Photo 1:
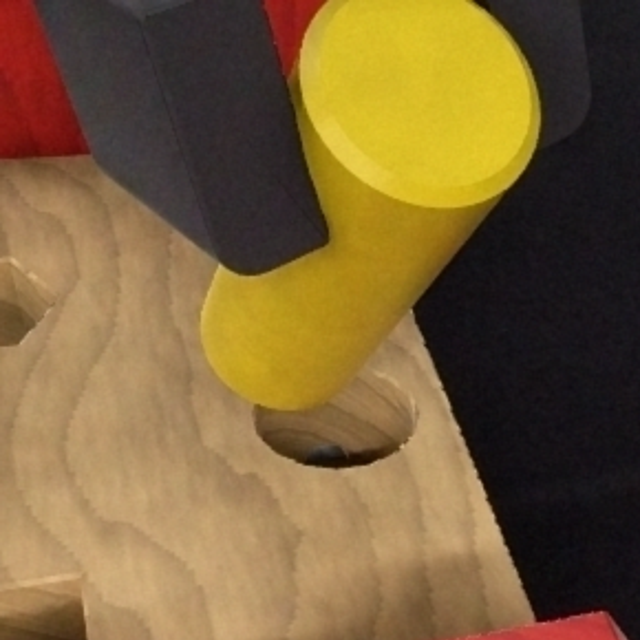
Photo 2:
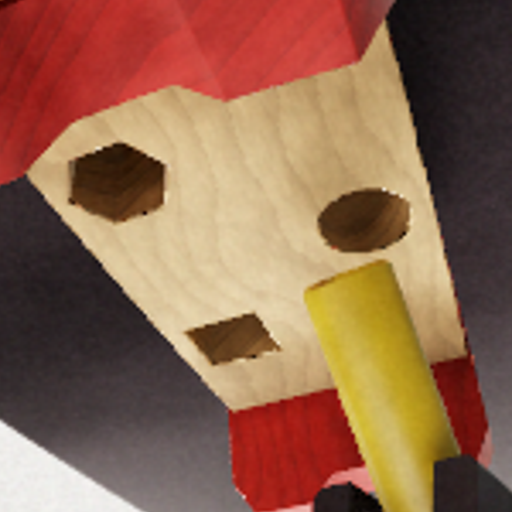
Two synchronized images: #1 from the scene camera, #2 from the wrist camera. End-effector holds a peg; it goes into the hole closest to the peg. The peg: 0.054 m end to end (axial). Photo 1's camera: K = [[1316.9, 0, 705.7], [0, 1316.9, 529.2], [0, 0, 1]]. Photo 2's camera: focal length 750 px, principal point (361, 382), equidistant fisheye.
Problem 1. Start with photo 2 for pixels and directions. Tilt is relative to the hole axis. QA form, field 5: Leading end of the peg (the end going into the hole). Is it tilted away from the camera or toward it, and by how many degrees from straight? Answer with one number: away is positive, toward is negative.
-35°

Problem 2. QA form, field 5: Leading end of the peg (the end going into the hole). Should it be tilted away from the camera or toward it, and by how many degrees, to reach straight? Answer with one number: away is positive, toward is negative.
35°

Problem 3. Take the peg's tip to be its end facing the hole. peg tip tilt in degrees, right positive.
-11

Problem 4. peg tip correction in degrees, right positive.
11

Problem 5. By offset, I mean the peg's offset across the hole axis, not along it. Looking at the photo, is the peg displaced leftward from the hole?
Yes
